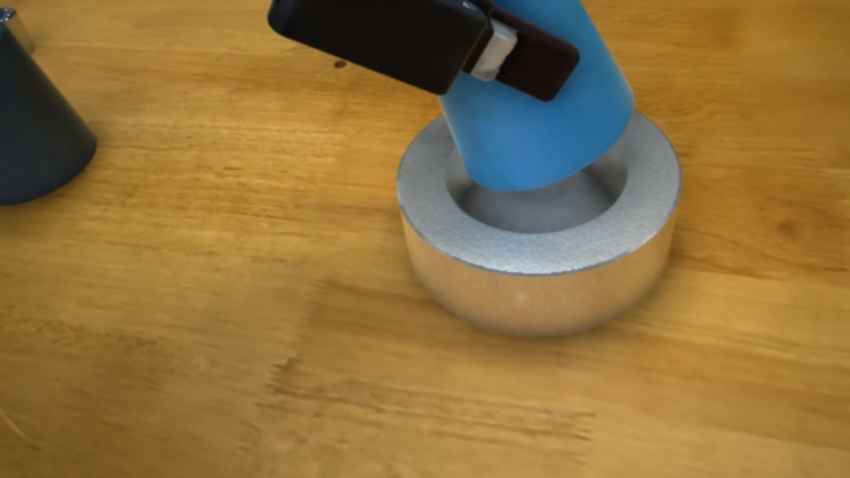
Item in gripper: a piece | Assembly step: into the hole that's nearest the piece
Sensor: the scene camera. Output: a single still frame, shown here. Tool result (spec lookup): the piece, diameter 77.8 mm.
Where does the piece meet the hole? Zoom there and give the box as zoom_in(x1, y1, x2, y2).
zoom_in(330, 0, 670, 340)
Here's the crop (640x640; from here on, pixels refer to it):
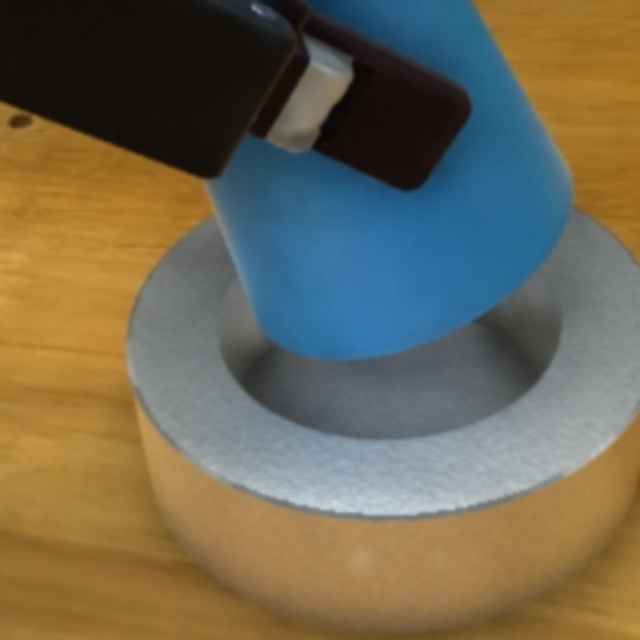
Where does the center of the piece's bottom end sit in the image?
(405, 239)
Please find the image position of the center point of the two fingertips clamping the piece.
(428, 80)
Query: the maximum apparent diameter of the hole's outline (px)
344
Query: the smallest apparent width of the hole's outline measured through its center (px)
226
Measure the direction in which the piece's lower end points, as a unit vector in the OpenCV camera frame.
[0.46, 0.65, 0.60]
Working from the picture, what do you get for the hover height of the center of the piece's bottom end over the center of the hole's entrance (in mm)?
15.3
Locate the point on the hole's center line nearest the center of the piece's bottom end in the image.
(385, 266)
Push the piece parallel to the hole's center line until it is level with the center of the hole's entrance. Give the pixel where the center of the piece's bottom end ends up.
(405, 290)
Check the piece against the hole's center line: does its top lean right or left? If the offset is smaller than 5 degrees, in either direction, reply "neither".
left
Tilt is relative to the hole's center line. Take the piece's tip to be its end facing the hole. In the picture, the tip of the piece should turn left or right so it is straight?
left
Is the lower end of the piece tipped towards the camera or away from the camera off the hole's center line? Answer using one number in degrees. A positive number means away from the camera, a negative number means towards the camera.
-2
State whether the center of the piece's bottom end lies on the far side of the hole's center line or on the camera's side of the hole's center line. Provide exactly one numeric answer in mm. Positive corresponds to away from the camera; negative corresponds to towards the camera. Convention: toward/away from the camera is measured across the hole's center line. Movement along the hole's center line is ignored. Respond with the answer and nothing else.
9.2
